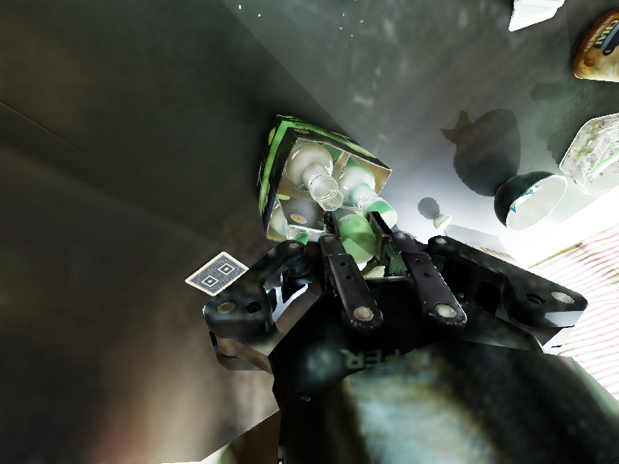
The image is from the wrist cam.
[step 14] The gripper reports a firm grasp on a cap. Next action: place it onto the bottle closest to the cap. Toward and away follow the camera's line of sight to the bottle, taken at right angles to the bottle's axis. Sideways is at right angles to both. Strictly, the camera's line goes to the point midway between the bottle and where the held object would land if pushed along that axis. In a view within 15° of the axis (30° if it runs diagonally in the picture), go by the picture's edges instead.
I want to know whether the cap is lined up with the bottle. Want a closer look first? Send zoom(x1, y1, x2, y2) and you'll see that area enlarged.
zoom(280, 190, 390, 300)
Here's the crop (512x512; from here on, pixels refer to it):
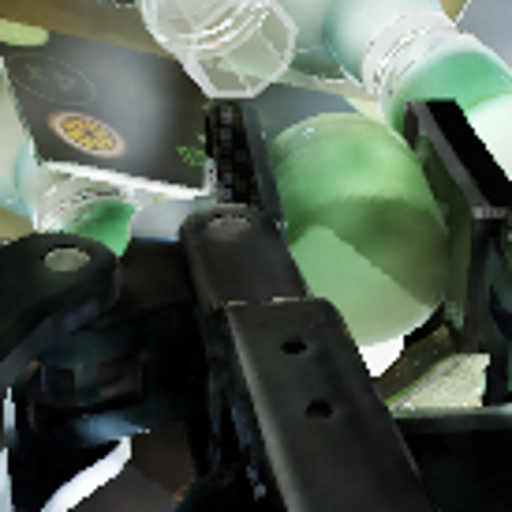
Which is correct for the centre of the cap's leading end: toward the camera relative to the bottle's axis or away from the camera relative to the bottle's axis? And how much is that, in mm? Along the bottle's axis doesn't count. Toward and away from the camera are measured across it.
2.6 mm away
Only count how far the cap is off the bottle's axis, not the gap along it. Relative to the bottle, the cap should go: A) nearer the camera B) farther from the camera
A
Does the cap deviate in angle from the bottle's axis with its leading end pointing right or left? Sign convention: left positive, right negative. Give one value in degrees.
-9
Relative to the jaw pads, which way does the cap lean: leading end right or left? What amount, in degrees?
0°
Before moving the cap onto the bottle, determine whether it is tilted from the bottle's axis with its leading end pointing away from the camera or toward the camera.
Away
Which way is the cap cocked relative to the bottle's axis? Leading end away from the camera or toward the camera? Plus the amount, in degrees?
13° away
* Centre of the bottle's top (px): (242, 49)
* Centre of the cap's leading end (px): (333, 187)
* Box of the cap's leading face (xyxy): [249, 112, 417, 258]
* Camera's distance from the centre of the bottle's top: 19.9 cm
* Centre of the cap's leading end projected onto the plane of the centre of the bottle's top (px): (246, 60)
